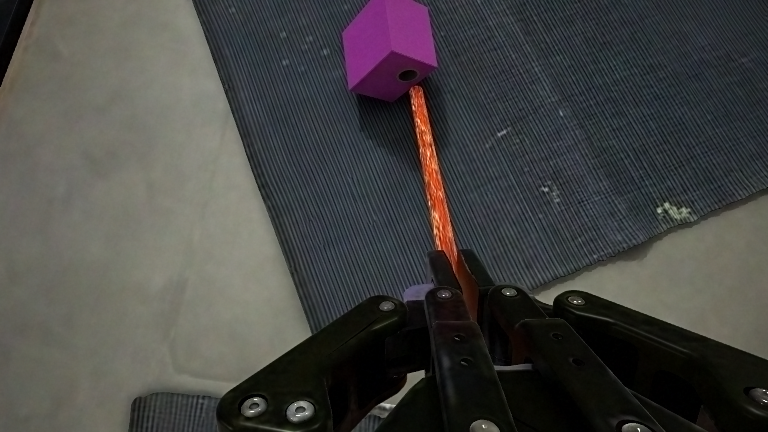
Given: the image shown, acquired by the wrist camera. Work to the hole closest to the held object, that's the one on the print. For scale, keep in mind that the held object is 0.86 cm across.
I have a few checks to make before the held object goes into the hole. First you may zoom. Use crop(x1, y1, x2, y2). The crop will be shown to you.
crop(370, 50, 470, 150)
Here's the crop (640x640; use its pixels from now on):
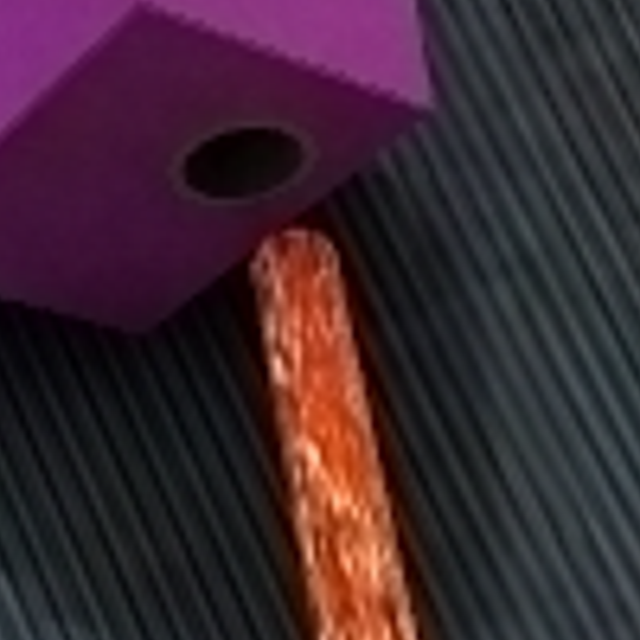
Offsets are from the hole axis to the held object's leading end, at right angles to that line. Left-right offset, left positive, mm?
-3.5 mm
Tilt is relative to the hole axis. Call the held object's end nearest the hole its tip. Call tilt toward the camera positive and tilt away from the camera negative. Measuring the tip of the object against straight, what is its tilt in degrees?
-28.1°
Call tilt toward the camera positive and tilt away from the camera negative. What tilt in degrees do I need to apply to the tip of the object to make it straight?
+28.1°
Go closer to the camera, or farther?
Closer.
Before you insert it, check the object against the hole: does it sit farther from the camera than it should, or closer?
Farther
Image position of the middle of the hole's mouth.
(243, 164)
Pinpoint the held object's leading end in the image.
(293, 263)
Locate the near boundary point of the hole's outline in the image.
(237, 129)
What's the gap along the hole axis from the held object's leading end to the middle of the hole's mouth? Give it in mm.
8.9 mm
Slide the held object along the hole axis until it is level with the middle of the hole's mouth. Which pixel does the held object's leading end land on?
(281, 185)
